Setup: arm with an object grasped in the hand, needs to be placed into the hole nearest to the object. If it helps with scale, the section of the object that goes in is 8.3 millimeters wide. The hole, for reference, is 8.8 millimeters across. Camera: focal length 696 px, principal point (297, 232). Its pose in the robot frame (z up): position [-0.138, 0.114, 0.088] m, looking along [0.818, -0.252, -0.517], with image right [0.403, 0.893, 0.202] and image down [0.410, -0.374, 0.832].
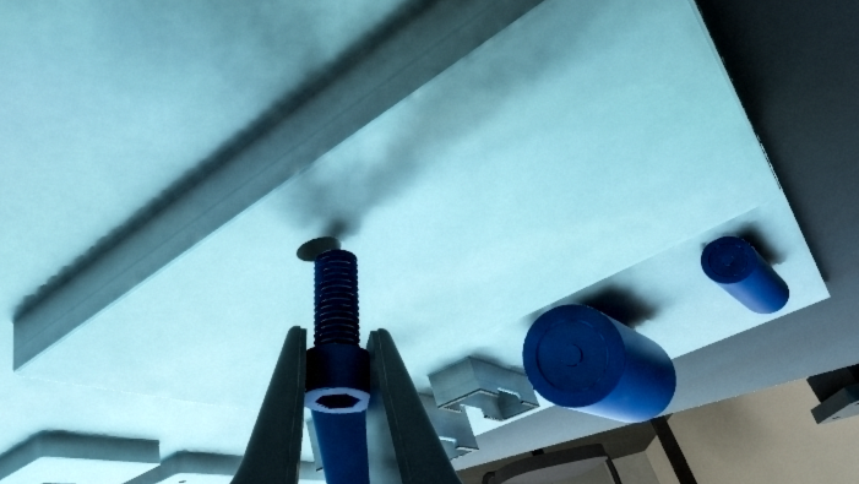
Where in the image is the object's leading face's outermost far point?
(338, 270)
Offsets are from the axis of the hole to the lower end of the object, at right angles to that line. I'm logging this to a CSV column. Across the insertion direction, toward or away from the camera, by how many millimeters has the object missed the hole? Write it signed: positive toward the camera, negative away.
2
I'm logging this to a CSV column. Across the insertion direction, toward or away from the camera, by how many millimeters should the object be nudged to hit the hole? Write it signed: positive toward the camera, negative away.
-2
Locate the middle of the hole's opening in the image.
(319, 249)
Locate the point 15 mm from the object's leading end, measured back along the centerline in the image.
(336, 330)
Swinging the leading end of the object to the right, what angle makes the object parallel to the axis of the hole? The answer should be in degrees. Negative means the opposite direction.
-13
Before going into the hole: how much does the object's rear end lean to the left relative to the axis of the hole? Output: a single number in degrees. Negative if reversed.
13
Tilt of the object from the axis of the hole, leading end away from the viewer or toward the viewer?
Away
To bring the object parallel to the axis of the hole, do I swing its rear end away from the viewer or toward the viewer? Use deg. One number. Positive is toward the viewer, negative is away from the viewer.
-4
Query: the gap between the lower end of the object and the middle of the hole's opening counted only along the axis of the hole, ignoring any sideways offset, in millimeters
4
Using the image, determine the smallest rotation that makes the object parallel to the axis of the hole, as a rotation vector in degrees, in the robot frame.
[-11, 7, 0]
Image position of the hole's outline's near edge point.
(316, 238)
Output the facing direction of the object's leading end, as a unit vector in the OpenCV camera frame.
[0.03, -0.83, 0.55]
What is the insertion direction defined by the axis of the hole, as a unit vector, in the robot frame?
[0.00, 0.00, -1.00]
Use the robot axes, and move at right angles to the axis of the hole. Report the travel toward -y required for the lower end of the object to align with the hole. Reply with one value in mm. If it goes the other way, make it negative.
3
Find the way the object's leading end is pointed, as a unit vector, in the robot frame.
[0.12, 0.20, -0.97]
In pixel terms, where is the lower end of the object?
(335, 259)
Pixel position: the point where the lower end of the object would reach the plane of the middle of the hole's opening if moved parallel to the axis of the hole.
(330, 240)
